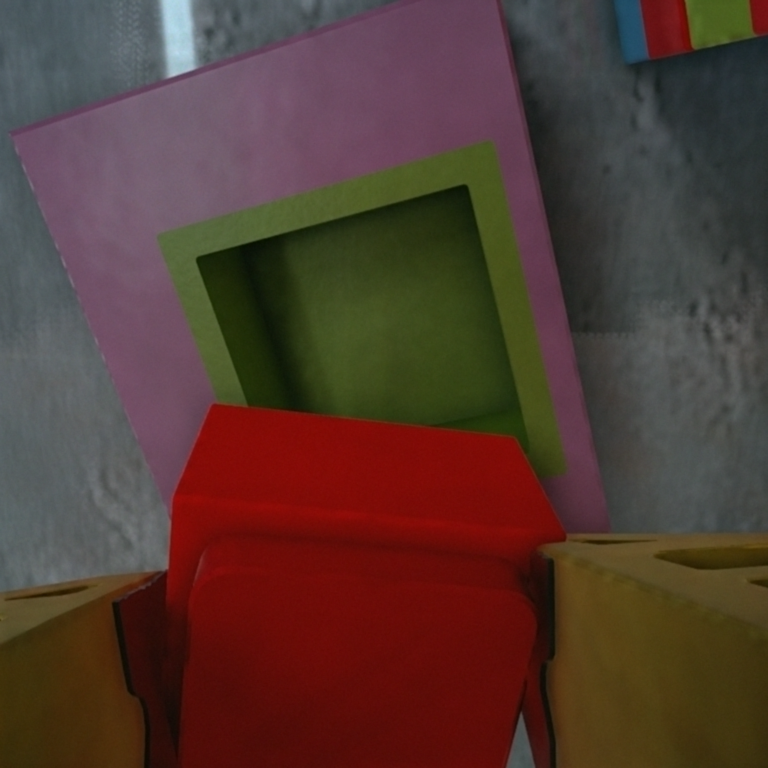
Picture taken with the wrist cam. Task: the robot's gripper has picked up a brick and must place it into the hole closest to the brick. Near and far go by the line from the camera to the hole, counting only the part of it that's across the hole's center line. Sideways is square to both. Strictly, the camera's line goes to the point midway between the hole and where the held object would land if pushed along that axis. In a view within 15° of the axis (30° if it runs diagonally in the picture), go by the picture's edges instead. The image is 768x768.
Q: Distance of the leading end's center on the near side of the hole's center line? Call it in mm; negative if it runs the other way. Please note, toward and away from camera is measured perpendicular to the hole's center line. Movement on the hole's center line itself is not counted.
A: -16.7
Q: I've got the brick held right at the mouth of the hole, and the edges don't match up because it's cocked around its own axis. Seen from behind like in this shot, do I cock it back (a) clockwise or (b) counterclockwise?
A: b
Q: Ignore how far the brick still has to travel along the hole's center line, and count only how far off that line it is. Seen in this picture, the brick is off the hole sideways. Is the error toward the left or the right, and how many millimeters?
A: Toward the right, 6.3 mm
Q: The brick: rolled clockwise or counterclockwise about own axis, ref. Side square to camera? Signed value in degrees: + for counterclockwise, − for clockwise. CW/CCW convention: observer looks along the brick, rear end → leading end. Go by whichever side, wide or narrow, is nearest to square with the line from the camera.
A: -8
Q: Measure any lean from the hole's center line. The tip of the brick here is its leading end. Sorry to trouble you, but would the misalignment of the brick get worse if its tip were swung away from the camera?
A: Yes
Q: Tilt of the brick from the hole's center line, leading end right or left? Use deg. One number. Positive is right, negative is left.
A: -11
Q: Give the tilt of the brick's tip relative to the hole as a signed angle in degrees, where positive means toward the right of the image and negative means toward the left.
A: -11°
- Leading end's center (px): [347, 551]
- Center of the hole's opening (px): [365, 356]
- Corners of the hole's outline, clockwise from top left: [194, 257], [467, 182], [531, 452], [281, 499]
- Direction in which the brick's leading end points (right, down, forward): [-0.06, -0.35, 0.93]
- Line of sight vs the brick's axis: 33°
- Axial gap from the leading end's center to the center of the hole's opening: 13.6 mm
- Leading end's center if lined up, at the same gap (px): [343, 400]
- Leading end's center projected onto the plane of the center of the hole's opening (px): [367, 491]
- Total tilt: 12°
